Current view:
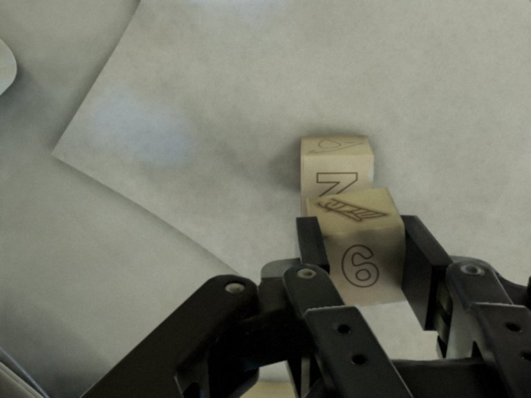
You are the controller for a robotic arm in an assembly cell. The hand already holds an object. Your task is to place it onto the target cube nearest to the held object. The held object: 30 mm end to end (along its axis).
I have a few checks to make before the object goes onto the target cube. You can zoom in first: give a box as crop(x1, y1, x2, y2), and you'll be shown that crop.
crop(290, 130, 470, 310)
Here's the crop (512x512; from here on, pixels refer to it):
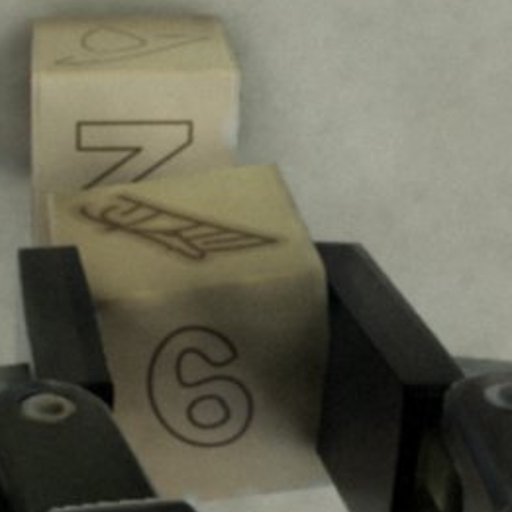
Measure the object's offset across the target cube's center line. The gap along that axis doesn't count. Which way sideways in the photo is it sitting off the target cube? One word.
right
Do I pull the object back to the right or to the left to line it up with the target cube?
left
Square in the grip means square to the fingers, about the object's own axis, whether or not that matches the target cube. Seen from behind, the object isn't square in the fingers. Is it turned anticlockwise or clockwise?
anticlockwise
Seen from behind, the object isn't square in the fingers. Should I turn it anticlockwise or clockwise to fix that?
clockwise
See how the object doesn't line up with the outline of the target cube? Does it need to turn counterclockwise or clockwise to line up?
clockwise
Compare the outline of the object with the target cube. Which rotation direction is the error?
Counterclockwise
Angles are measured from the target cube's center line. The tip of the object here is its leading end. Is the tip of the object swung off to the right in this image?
No.
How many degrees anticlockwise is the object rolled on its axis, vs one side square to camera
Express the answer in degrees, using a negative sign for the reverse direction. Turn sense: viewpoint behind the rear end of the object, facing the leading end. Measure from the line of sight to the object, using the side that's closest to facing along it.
-6
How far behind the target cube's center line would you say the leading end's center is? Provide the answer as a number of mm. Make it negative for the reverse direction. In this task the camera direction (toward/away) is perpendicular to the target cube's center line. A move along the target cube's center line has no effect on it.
8.0
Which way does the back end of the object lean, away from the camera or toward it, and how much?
Away from the camera, 2 degrees.
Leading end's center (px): [171, 276]
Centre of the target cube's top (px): [133, 168]
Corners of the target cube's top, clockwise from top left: [29, 71], [242, 69], [232, 260], [31, 260]
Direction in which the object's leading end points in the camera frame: [0.04, -0.42, 0.91]
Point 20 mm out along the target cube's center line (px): [142, 224]
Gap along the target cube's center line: 20.3 mm
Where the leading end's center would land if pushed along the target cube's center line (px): [159, 215]
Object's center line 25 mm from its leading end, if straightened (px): [188, 371]
